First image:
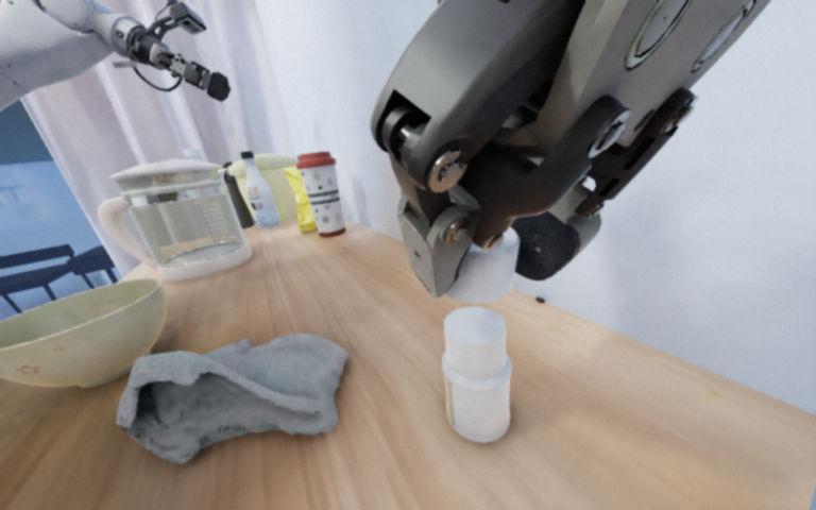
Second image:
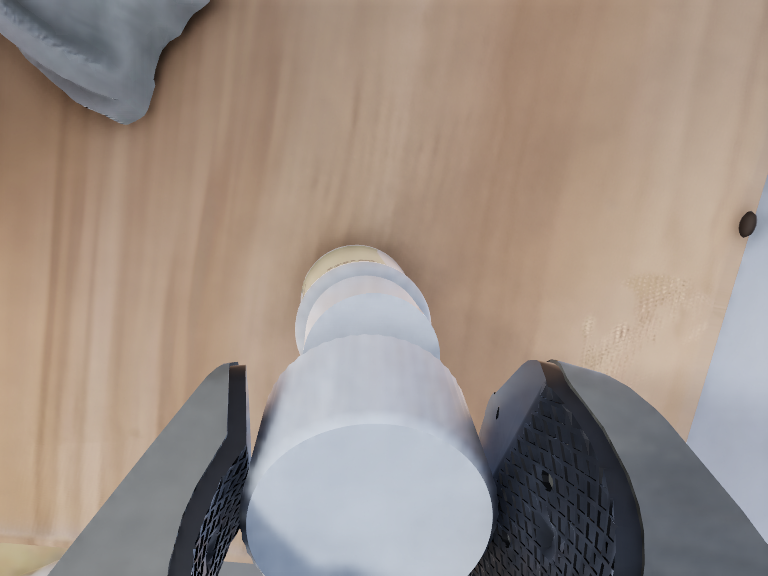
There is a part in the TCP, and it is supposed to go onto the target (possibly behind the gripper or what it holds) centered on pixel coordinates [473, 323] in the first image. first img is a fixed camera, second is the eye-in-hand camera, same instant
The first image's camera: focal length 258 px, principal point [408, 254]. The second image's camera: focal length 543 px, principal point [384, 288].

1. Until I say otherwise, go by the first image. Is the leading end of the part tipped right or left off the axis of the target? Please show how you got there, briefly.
Leading end at [471, 278]
10 mm back along its center line: [472, 260]
If it were straight, that would be at [470, 259]
The difference has a component of 2.1 px right
At about 2.23 px/mm, that's 2.1 / 2.23 = 0.9 mm
Its rear end leans asin(0.9 / 10) = 5° that way, so its leading end points left
So: left
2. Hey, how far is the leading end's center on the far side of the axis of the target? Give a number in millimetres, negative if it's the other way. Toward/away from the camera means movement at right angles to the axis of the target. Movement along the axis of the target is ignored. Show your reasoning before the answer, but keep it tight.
The first image: leading end at [471, 278], target at [473, 323]
The second image: leading end at [366, 426], target at [372, 360]
Let g be the gap along the axis, d the offset away from the first image's camera, and s the offset to the right in the first image
s ≈ -0.3 mm
In the first image it looks 20.9 mm out along the axis: 0.81 g + 0.59 d = 20.9
In the second image it looks -4.1 mm across the axis (right is positive): 0.92 d + 0.39 s = -4.1
Solving: g = 29.0 mm, d = -4.3 mm
So: -4.3
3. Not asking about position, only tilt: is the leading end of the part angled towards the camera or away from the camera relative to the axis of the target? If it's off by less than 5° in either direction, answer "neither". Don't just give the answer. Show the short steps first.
If it were straight, the part would be seen about 63° from end-on
It's seen about 56° from end-on
Its rear end leans 63 - 56 = 7° towards the camera, so its leading end points away from the camera
So: away
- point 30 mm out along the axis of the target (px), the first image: [472, 272]
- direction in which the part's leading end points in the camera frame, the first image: [0.06, 0.87, 0.49]
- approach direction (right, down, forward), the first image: [0.12, 0.93, 0.35]
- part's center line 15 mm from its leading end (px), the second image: [368, 483]
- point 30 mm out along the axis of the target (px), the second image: [386, 416]
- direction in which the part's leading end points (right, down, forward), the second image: [-0.06, -0.35, 0.94]
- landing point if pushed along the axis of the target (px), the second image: [356, 370]
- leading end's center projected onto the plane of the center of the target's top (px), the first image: [473, 328]
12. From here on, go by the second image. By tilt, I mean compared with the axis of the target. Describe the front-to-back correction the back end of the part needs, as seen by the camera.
Leaning toward the camera
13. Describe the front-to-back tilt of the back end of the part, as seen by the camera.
Leaning away from the camera
